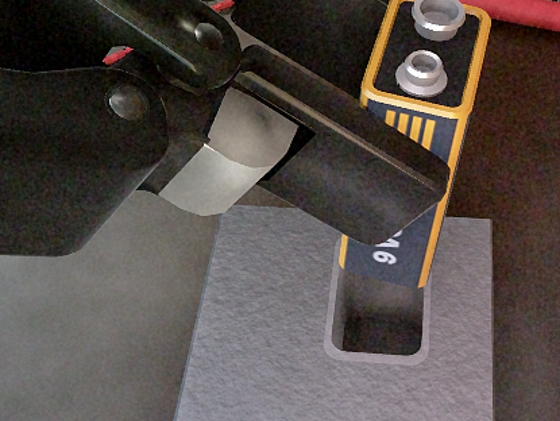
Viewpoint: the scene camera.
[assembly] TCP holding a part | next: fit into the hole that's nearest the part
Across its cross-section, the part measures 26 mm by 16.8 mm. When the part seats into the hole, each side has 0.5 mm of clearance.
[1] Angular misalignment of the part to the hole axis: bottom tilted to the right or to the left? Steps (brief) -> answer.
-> Bottom at (394,226)
30 mm back along its center line: (416,115)
If it were straight, that would be at (396,113)
The difference has a component of 19.7 px to the right
At about 6.07 px/mm, that's 19.7 / 6.07 = 3.2 mm
Its top leans asin(3.2 / 30) = 6° that way, so its bottom points to the left
=> Left

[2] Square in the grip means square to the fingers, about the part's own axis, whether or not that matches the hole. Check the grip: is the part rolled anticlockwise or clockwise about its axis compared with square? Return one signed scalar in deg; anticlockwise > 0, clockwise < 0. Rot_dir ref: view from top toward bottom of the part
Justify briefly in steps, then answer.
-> Across its bottom, its midline runs from (351,215) to (438,237)
Square in the fingers, that would run from (350,218) to (439,235)
So it's rolled about 4° clockwise
=> -4

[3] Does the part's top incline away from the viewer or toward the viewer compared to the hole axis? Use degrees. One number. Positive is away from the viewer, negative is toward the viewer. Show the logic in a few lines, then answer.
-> If it were straight, the part would be seen about 38° from end-on
It's seen about 38° from end-on
Its top leans 38 - 38 = 0°
=> 0

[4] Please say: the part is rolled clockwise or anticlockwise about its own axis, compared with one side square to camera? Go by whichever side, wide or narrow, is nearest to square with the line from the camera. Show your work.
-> Across its bottom, its midline runs from (351,215) to (438,237)
Square to the camera, that would run from (350,217) to (439,235)
So it's rolled about 3° clockwise
=> Clockwise

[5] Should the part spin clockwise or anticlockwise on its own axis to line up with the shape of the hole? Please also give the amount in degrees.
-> Anticlockwise, 9 degrees

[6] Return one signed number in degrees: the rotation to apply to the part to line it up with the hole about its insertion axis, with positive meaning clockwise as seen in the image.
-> -9

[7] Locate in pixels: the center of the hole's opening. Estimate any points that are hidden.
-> (379,295)

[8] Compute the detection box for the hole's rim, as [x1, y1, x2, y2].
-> [329, 239, 426, 356]

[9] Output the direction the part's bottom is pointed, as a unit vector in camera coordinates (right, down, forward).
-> [-0.07, 0.69, 0.72]

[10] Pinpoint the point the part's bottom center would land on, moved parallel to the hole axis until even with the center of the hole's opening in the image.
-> (393,295)

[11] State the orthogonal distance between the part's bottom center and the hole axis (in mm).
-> 2.8 mm
